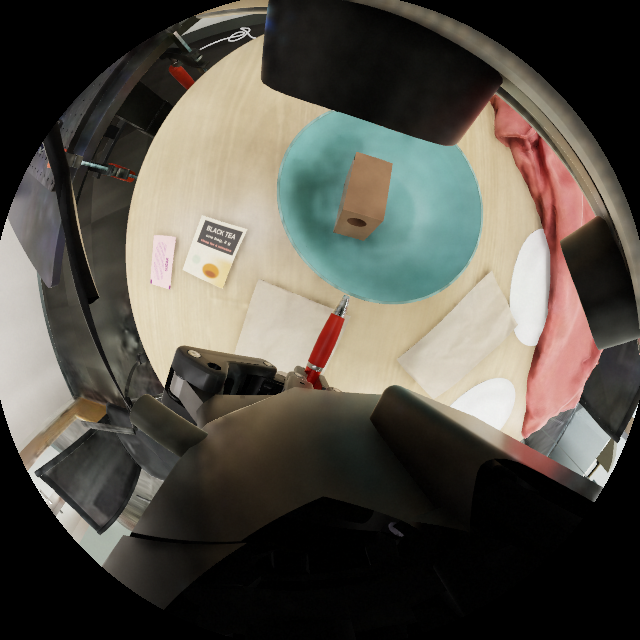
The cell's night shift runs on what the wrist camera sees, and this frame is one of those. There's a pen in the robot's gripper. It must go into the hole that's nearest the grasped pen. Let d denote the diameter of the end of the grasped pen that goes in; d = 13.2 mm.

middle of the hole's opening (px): (356, 222)
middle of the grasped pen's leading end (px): (347, 295)
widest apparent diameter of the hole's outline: 20 px
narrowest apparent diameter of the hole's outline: 8 px
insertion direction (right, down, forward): [0.23, -0.97, -0.05]
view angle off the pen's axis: 86°
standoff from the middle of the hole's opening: 55.2 mm
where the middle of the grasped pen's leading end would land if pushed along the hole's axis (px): (363, 222)
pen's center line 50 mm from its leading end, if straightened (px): (330, 366)
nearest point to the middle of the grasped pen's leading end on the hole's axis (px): (340, 294)
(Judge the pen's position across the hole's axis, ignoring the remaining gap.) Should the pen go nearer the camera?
No
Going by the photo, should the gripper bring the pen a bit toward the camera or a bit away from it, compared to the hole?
A bit away from the camera, 3.0 mm.
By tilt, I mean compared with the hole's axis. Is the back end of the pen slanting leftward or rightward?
It slants leftward.
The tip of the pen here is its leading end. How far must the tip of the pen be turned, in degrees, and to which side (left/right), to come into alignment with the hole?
11 degrees, left
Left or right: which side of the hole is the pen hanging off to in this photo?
right
